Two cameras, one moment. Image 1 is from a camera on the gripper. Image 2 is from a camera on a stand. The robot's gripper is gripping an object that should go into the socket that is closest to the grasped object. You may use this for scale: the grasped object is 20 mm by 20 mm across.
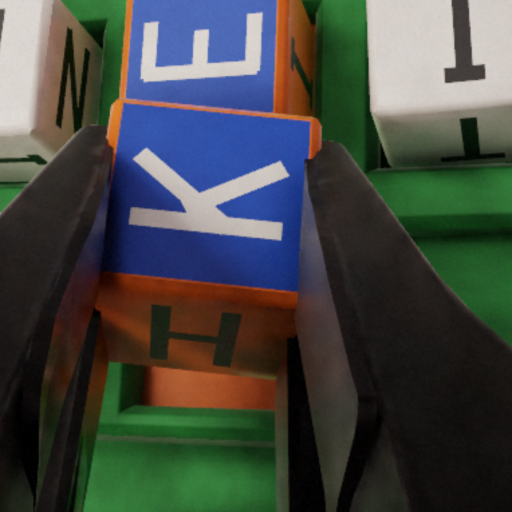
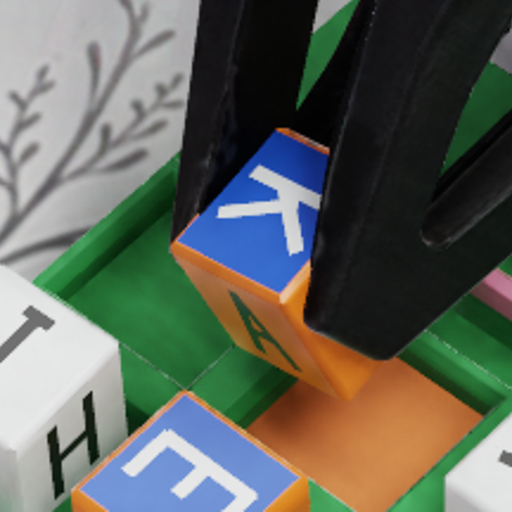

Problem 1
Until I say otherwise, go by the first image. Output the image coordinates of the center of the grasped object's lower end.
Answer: (197, 285)
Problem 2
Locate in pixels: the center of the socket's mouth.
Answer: (218, 316)
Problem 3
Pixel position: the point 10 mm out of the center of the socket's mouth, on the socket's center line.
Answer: (195, 299)
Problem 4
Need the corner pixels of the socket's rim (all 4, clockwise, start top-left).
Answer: (133, 225), (316, 220), (313, 417), (120, 411)
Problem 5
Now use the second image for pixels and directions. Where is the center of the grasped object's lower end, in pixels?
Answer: (345, 313)
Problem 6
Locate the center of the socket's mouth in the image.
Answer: (363, 406)
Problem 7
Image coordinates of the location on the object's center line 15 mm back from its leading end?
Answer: (294, 236)
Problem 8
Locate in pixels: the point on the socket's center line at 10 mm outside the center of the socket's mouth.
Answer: (361, 356)
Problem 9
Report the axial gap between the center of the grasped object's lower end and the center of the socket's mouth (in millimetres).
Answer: 16.6
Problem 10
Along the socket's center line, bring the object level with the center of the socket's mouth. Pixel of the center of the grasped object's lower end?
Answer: (349, 398)
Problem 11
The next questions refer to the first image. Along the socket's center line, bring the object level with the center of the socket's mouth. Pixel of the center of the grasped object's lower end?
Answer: (234, 314)
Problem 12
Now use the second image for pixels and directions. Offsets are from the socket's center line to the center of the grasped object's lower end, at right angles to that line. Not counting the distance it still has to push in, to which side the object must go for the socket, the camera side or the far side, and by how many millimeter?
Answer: To the camera side, 1.3 mm.
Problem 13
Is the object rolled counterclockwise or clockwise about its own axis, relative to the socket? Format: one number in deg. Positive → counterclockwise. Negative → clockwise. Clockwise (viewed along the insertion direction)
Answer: -1
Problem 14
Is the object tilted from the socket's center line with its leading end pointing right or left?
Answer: right
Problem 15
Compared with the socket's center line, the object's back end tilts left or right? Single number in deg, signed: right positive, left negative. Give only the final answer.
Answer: -22
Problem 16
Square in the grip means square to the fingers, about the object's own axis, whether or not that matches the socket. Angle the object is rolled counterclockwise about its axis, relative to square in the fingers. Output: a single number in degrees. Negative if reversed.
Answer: -1
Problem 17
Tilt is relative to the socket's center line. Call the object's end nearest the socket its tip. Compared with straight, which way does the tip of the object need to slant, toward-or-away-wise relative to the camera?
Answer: Away from the camera
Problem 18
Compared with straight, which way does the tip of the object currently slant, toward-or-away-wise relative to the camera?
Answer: Toward the camera
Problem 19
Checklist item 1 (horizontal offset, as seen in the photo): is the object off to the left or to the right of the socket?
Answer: Left
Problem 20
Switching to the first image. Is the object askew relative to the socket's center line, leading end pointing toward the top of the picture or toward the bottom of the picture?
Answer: down
